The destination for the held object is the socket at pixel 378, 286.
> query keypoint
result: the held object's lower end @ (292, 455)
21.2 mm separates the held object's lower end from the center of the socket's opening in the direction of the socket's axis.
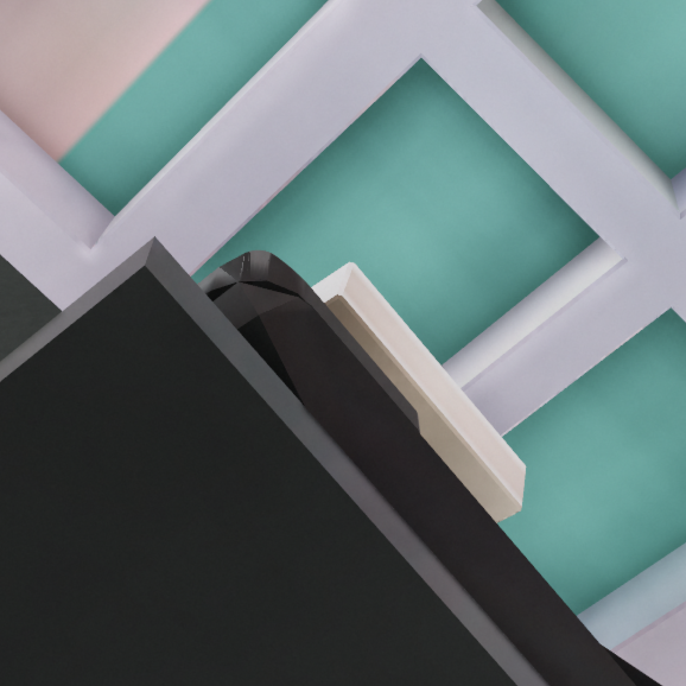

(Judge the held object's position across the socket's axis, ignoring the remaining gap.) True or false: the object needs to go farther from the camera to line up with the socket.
False
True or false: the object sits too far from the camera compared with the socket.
True
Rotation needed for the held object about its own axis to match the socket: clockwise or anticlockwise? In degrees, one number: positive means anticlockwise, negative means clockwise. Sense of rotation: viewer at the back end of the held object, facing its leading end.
6
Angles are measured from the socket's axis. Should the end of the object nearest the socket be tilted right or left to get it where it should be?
left
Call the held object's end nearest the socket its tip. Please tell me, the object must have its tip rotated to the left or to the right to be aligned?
To the left.
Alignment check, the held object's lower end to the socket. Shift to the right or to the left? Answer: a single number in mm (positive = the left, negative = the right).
-6
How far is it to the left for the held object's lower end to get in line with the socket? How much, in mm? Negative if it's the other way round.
-6
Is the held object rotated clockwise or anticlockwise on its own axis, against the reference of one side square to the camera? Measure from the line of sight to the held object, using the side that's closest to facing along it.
clockwise
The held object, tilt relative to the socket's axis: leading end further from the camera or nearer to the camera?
nearer
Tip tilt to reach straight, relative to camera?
4° away from the camera.
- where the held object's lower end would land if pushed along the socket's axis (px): (313, 384)
